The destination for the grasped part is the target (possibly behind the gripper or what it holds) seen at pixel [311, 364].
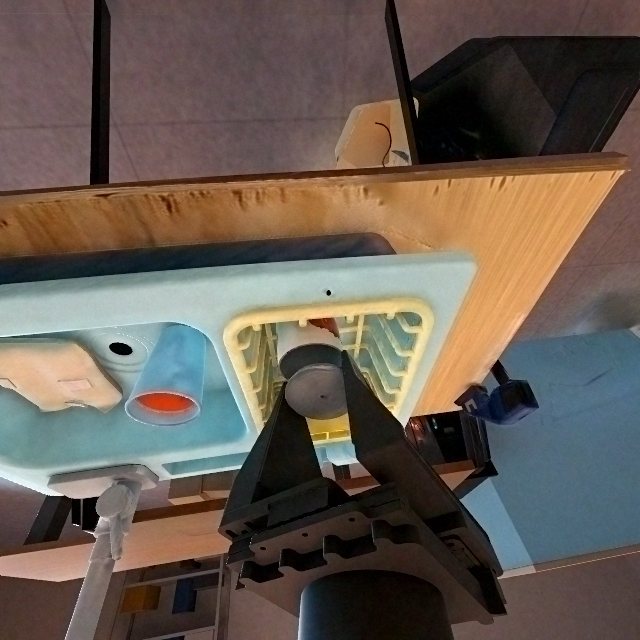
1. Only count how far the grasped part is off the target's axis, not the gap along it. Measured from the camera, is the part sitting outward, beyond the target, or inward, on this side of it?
Outward
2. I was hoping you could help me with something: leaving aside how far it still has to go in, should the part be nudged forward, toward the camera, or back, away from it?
forward
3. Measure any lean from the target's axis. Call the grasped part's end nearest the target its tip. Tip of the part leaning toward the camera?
No
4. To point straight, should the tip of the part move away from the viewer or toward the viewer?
toward
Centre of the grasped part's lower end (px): (322, 387)
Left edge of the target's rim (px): (280, 369)
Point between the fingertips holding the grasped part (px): (319, 371)
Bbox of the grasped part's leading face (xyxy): [289, 362, 354, 409]
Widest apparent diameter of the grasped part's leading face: 65 px
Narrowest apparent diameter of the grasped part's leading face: 46 px
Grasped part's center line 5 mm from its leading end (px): (322, 393)
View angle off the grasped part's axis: 46°
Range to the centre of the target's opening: 19.1 cm
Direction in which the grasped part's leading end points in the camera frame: [0.00, -0.53, 0.85]
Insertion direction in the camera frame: [-0.14, -0.70, 0.71]
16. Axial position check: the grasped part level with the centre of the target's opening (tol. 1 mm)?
No
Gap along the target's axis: 14 mm
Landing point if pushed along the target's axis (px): (319, 368)
